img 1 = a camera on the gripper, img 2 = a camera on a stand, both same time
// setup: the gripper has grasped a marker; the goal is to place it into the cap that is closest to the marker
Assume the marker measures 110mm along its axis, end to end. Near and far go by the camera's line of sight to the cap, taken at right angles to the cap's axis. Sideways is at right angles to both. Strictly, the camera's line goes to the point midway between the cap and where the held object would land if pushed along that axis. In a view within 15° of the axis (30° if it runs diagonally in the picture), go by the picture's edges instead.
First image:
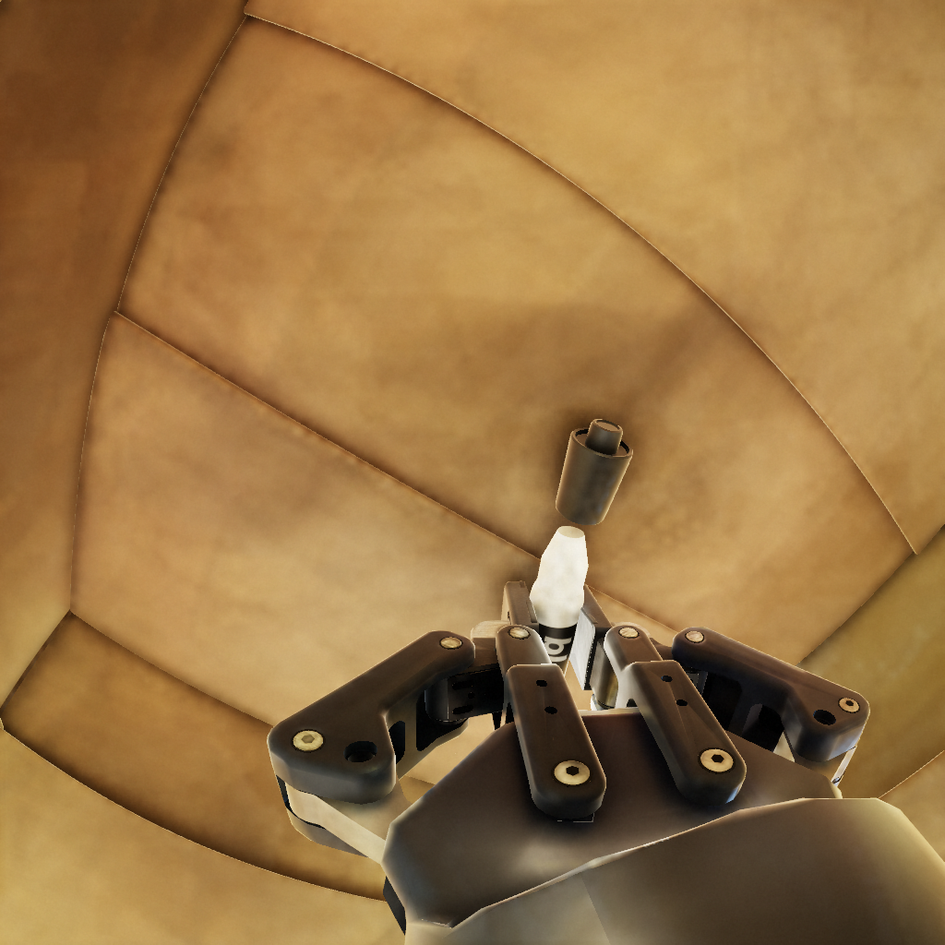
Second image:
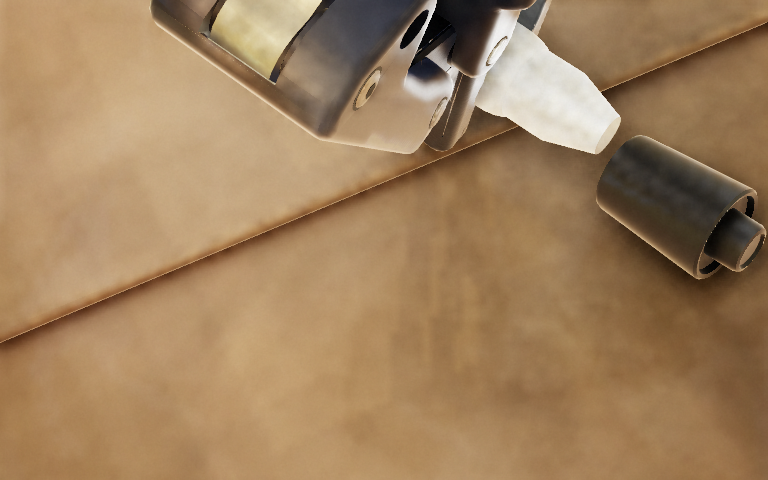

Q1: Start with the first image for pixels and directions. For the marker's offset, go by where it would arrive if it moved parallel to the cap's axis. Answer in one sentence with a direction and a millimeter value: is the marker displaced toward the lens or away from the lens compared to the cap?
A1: It is displaced 5 mm toward the lens.
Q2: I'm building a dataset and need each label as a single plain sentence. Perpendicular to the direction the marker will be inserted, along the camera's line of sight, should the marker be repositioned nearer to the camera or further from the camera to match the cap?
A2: It should be repositioned further from the camera.
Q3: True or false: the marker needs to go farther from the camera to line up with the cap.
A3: True
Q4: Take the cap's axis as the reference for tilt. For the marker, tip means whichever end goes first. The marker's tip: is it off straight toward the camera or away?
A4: Away, by 8°.
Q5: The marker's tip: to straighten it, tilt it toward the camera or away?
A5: Toward, by 8°.
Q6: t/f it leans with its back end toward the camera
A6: true
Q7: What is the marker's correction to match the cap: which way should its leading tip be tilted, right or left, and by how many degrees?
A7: Right, 7 degrees
